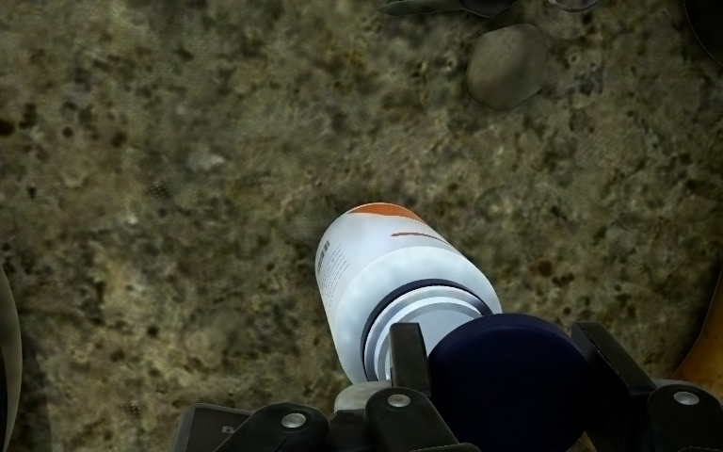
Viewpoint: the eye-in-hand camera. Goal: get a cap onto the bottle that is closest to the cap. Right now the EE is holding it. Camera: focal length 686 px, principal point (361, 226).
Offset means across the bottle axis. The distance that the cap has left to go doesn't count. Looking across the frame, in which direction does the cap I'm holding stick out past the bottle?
To the right.
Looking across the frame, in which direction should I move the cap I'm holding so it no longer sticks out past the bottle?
To the left.
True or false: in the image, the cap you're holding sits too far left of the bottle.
False
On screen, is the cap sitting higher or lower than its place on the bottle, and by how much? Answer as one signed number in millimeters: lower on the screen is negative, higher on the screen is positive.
+3 mm
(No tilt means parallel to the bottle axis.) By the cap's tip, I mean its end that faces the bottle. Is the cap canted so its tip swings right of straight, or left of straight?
Right
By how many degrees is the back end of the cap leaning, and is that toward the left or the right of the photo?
8.3°, toward the left.
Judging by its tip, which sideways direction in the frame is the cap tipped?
Right
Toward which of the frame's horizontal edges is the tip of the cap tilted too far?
Toward the top edge
